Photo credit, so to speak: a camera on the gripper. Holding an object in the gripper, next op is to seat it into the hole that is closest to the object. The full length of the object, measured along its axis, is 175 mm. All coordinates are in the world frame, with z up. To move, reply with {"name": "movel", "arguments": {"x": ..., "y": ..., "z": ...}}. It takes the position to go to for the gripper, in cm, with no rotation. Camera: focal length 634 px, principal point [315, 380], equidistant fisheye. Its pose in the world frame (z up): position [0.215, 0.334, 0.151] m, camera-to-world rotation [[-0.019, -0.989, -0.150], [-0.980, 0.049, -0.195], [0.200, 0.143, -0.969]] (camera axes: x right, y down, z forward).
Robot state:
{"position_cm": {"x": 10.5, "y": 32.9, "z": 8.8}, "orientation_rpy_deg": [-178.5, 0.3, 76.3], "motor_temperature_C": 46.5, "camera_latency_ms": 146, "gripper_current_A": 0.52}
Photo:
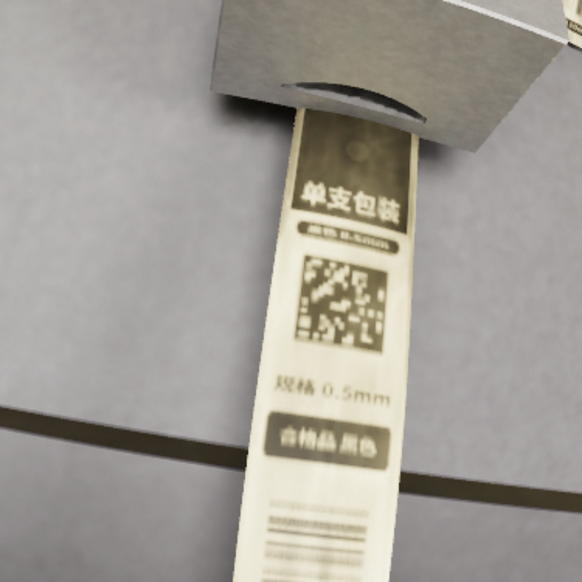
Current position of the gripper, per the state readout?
{"x": 10.5, "y": 32.9, "z": 8.8}
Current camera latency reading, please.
146 ms
